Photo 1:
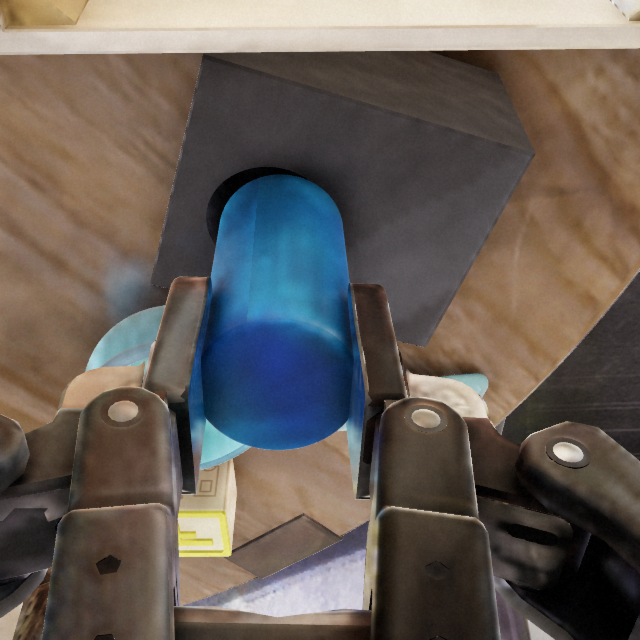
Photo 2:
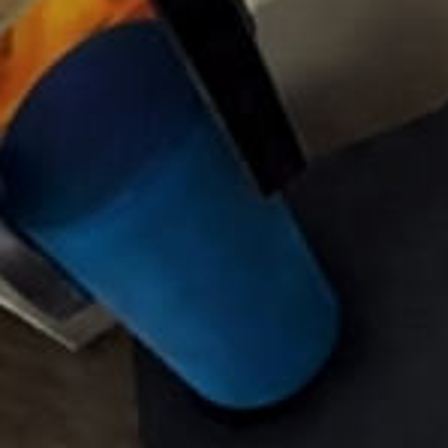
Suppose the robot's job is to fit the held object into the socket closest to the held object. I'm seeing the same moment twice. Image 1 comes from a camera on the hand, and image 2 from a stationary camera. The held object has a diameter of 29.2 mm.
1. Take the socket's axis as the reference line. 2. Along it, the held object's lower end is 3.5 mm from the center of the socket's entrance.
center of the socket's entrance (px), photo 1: (268, 221)
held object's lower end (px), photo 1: (281, 230)
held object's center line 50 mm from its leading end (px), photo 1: (278, 356)
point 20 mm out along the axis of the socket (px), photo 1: (266, 272)
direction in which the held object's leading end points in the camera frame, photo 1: [-0.03, -0.56, 0.83]
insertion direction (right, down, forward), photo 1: [-0.02, -0.66, 0.75]
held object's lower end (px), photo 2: (256, 336)
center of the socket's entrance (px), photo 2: (246, 350)
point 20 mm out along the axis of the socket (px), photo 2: (209, 312)
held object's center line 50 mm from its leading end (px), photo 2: (126, 170)
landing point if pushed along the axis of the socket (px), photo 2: (262, 342)
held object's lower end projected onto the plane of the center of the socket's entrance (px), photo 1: (281, 222)
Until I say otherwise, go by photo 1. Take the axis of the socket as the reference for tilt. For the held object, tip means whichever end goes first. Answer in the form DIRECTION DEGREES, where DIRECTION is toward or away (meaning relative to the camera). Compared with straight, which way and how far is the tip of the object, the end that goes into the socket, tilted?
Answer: away 7
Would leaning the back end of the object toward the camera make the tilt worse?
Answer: Yes
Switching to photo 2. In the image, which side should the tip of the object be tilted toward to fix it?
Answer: Left
